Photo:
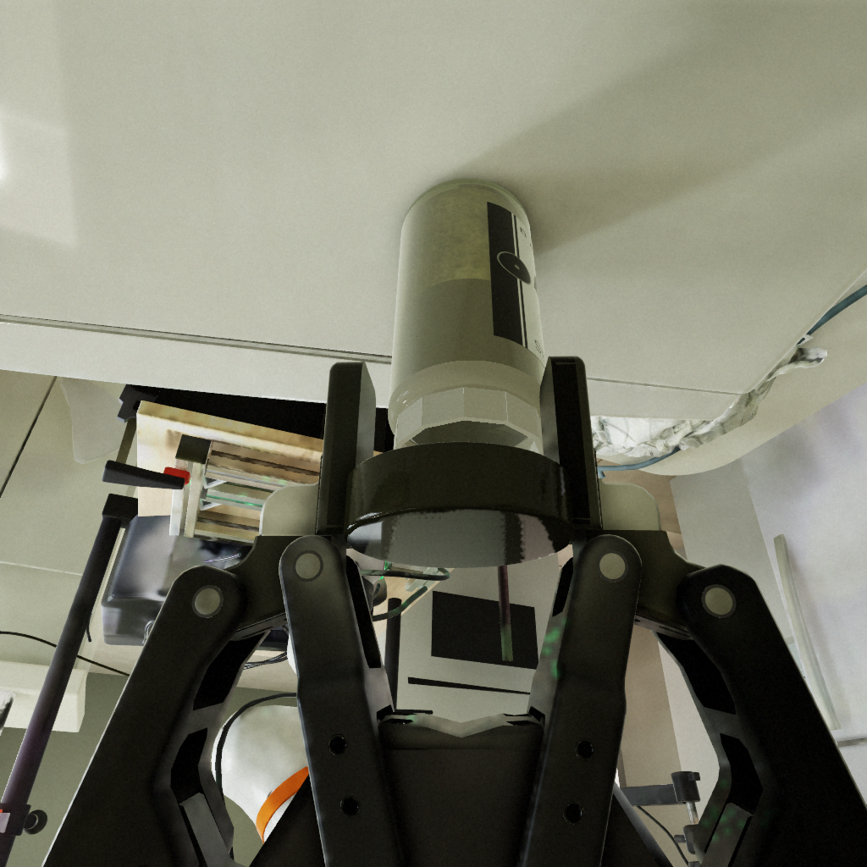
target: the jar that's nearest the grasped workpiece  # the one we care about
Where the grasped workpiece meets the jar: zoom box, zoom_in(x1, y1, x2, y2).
zoom_in(230, 200, 640, 610)
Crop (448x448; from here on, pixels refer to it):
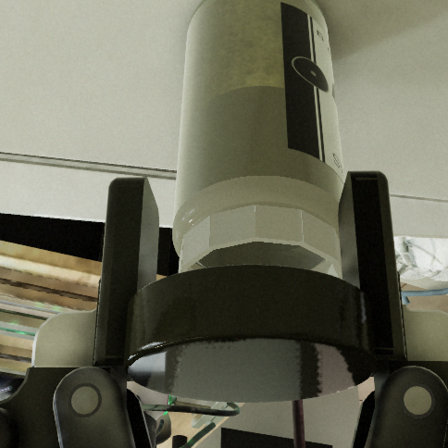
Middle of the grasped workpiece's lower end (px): [248, 313]
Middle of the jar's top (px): [261, 286]
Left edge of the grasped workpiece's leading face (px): [129, 314]
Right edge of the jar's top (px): [346, 285]
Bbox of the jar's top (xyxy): [177, 238, 345, 325]
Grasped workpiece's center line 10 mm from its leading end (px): [249, 365]
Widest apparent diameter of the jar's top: 168 px
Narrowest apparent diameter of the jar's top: 88 px
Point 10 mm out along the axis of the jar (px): [261, 325]
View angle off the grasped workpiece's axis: 70°
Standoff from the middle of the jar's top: 19.1 mm
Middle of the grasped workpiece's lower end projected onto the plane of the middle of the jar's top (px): [248, 230]
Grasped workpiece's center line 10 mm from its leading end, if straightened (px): [248, 362]
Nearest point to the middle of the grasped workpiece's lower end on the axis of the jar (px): [262, 363]
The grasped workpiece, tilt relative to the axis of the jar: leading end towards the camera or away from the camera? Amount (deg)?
Towards, 9°
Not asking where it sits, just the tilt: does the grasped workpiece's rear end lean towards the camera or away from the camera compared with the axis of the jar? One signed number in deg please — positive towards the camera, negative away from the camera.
-9
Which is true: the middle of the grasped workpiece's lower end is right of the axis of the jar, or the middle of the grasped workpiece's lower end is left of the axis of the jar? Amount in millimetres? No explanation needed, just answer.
Left, 2.7 mm
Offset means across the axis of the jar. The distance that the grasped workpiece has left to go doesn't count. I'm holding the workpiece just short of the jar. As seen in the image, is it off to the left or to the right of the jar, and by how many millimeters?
To the left, 2.7 mm
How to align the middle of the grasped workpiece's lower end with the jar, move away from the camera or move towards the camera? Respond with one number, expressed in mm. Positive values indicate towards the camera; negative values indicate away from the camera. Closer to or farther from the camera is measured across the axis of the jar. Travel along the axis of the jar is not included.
-21.8
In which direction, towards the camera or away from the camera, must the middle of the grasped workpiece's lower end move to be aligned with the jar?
Away
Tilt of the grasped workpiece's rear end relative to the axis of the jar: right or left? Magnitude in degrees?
0°
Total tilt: 9°
